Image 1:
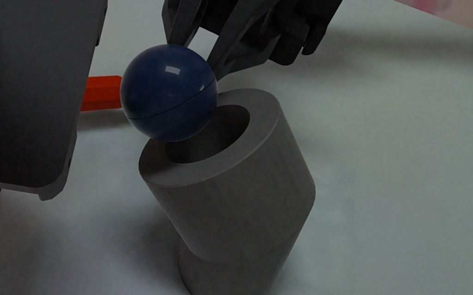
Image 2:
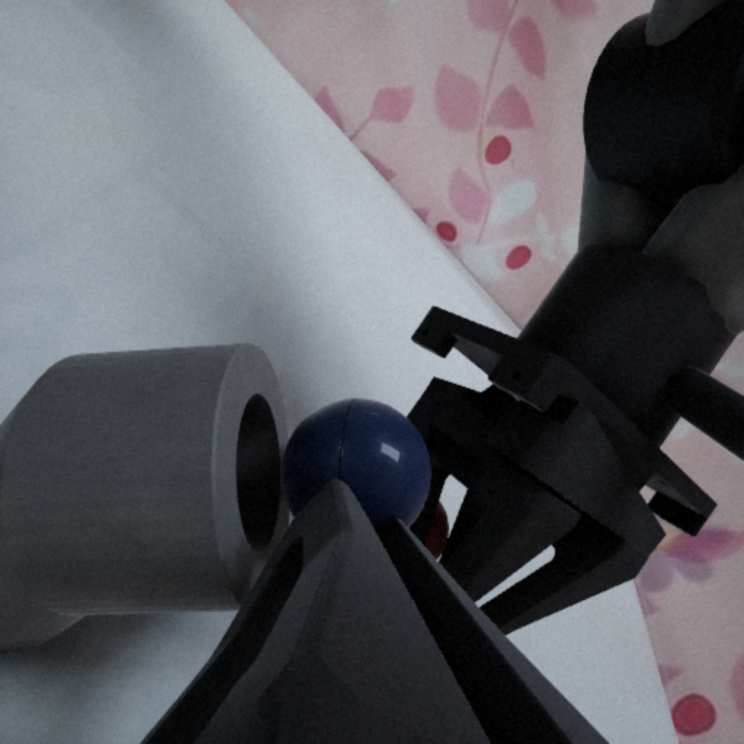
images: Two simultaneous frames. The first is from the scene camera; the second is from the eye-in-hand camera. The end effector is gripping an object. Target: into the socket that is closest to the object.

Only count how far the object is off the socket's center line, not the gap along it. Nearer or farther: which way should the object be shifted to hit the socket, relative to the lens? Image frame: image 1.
Farther
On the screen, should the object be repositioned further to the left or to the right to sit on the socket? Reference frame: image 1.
It should be repositioned further to the right.
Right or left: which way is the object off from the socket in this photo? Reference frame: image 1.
It's off to the left.
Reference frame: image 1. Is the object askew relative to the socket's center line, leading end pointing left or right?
Left
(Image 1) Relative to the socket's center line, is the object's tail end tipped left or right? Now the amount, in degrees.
Right, 3°
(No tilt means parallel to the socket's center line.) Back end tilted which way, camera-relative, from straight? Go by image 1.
Away from the camera.
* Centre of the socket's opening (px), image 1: [206, 132]
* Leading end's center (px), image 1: [189, 134]
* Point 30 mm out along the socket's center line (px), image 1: [170, 66]
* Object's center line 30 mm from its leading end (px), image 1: [154, 61]
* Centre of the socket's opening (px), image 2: [261, 471]
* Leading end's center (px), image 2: [285, 469]
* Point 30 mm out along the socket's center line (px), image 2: [392, 464]
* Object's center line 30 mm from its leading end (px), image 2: [410, 474]
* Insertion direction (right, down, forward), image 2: [-0.99, 0.06, 0.08]
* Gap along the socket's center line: 4.0 mm
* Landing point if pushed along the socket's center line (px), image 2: [268, 470]
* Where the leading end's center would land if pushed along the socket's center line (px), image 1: [194, 142]
